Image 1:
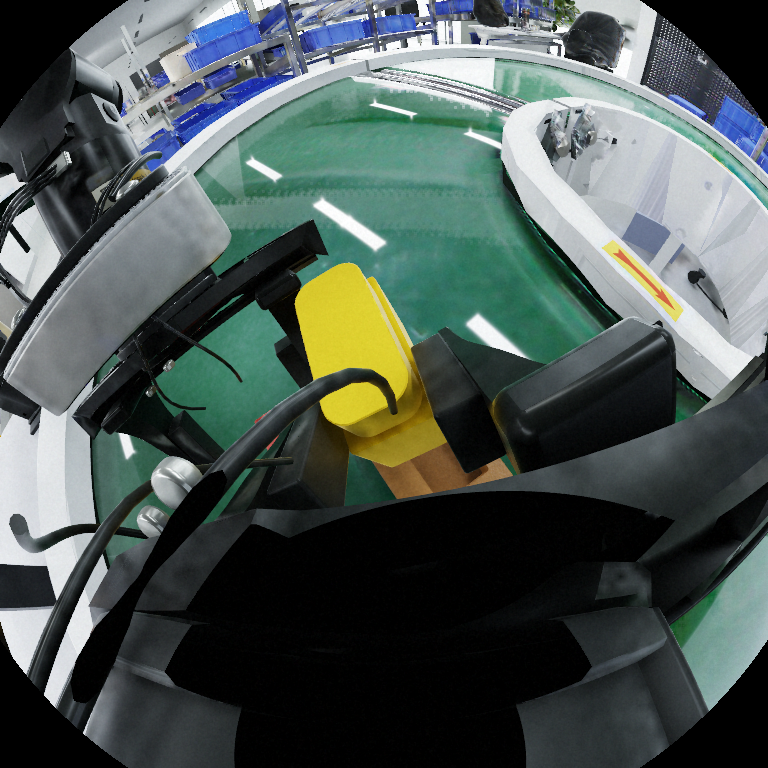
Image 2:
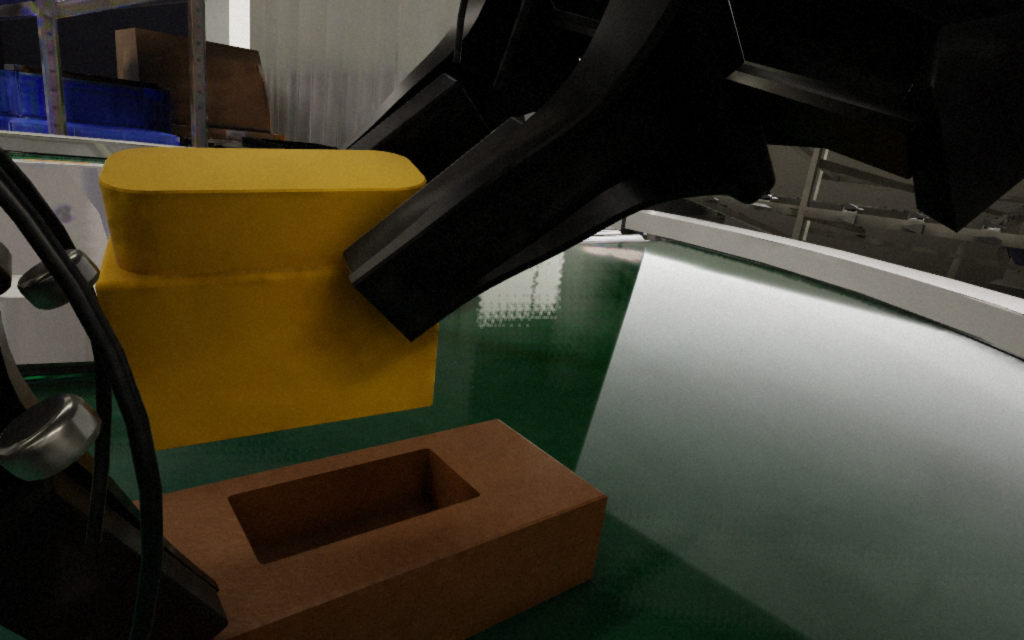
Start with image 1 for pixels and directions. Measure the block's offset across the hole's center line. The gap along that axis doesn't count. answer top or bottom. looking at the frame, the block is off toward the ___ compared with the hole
top

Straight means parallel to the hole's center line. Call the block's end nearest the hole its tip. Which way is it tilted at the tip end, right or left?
right

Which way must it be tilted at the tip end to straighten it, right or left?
left

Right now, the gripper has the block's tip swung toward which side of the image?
Right

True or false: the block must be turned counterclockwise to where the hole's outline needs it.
True

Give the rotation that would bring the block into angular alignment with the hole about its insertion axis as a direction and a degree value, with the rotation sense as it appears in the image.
anticlockwise 12.1 deg

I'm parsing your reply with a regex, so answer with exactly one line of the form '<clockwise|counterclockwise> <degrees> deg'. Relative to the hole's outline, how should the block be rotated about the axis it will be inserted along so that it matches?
counterclockwise 12.1 deg

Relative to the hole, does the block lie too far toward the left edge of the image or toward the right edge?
It lies too far toward the left edge.
